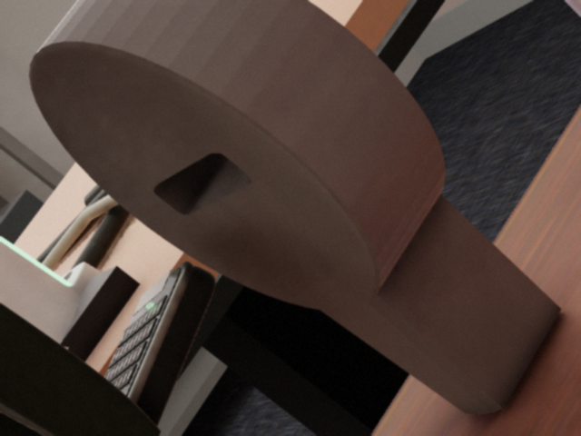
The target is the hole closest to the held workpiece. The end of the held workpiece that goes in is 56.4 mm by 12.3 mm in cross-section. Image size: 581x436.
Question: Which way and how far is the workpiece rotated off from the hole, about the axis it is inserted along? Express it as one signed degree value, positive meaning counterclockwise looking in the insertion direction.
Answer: +6°
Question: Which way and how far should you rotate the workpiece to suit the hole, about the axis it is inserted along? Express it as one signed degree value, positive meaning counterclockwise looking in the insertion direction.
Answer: -6°
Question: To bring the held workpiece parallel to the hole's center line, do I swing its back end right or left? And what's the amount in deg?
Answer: Left, 11°
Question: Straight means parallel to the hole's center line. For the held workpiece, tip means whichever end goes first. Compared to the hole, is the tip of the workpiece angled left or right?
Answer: Left.
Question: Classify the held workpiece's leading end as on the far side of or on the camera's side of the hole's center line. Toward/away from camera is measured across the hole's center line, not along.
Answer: Far side
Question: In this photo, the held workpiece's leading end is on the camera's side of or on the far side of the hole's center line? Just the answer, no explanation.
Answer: Far side
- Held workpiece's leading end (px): [178, 284]
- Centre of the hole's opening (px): [199, 185]
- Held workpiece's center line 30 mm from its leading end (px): [140, 374]
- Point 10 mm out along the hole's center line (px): [180, 212]
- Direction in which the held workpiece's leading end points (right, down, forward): [0.34, -0.85, 0.40]
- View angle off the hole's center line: 69°
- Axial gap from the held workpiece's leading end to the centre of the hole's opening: 1.8 cm
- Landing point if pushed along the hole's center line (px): [212, 235]
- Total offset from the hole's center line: 3.1 cm
